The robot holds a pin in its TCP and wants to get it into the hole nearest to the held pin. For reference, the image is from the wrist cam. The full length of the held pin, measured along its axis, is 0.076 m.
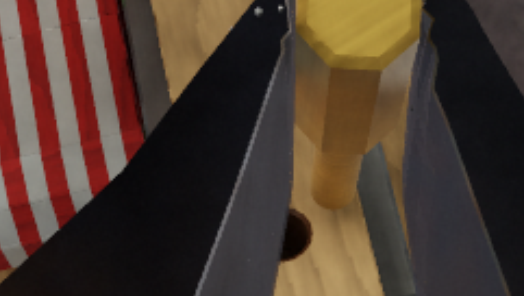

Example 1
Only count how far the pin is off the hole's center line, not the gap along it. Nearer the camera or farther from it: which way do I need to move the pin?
Nearer the camera.
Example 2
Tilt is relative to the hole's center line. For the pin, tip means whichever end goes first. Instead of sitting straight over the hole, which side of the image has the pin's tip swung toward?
Left
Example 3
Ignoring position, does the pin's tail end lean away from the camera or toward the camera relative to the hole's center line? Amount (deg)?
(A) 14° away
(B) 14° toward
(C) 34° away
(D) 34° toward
B
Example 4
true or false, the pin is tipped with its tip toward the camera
false
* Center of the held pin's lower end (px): [332, 189]
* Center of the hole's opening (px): [282, 233]
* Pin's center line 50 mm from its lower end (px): [348, 84]
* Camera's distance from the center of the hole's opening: 24.7 cm
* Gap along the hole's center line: 1.9 mm
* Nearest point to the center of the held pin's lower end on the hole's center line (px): [281, 227]
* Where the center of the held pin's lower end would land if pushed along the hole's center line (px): [333, 196]
